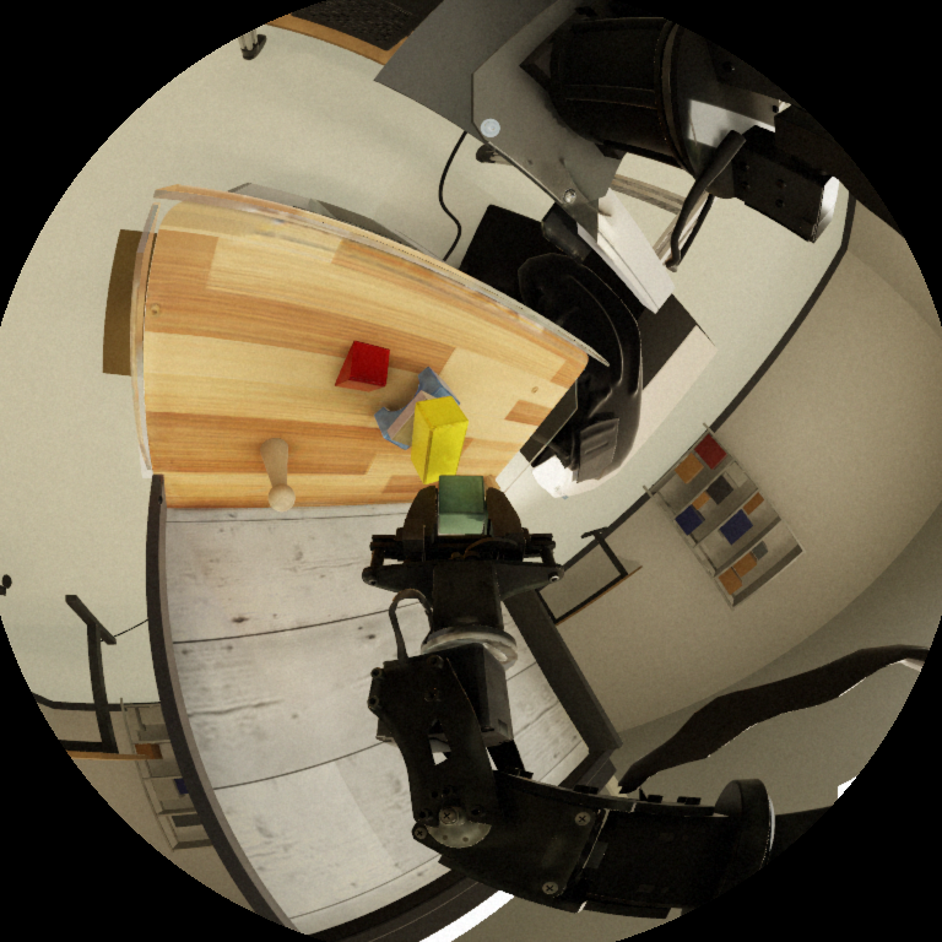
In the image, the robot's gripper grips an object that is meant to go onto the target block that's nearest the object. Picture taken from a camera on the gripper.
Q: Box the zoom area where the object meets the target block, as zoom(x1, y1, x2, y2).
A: zoom(370, 400, 520, 550)
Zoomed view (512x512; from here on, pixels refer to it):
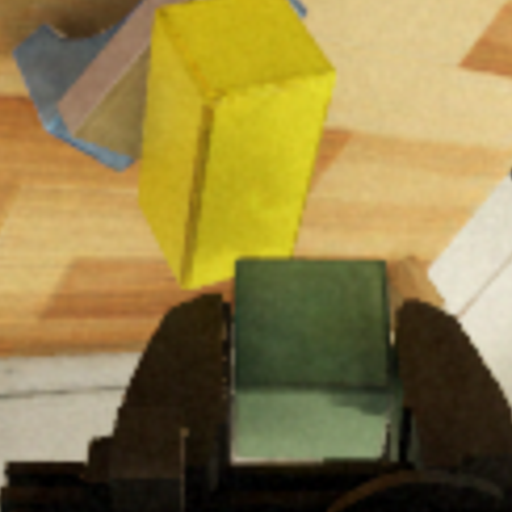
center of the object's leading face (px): (307, 296)
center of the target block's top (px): (256, 191)
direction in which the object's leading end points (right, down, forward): [-0.04, -0.80, 0.60]
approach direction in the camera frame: [-0.46, -0.73, 0.50]
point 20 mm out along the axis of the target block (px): (299, 263)
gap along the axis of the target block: 23.6 mm
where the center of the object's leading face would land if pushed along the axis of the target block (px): (258, 212)
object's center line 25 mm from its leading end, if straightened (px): (365, 395)
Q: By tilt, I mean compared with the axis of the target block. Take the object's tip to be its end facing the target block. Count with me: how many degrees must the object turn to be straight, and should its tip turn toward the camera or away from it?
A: 9 degrees, toward the camera.
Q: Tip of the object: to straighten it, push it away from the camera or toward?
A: Toward
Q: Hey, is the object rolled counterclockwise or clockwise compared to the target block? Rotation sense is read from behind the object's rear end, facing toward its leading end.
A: counterclockwise
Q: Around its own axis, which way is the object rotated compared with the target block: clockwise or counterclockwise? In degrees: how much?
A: counterclockwise, 8°
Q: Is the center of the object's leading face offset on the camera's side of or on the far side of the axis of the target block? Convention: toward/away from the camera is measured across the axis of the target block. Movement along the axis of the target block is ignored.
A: far side
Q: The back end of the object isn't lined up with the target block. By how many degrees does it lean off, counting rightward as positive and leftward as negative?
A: -24°
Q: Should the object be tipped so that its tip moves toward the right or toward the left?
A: Its tip should move toward the left.
